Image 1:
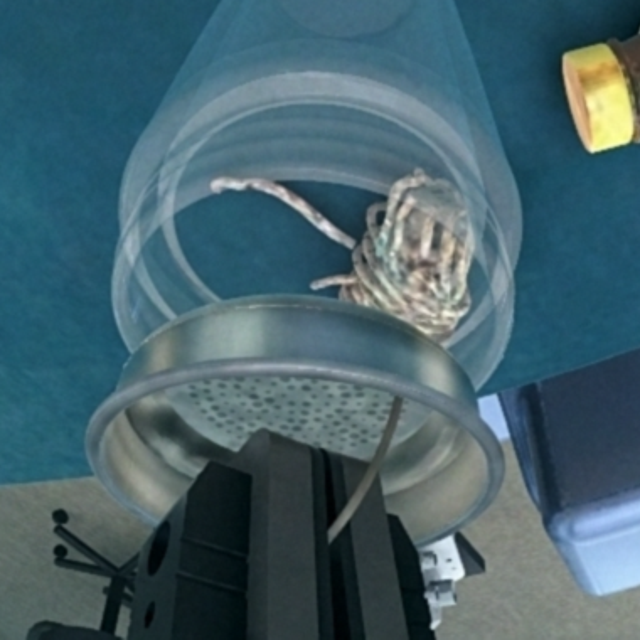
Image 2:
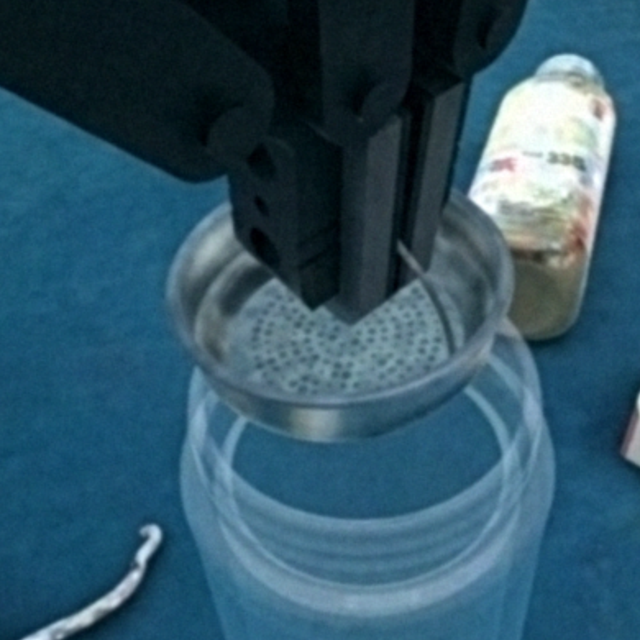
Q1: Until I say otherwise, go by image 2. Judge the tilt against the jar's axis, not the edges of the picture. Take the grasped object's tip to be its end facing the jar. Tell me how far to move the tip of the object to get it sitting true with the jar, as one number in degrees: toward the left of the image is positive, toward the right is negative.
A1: 2°

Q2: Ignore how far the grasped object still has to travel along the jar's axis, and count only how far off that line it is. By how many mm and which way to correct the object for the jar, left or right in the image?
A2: 2.5 mm right

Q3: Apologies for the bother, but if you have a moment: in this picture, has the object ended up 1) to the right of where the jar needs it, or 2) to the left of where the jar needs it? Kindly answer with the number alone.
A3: 2

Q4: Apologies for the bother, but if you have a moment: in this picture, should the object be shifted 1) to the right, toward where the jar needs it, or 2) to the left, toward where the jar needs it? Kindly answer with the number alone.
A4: 1

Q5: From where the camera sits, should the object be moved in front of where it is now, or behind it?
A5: in front
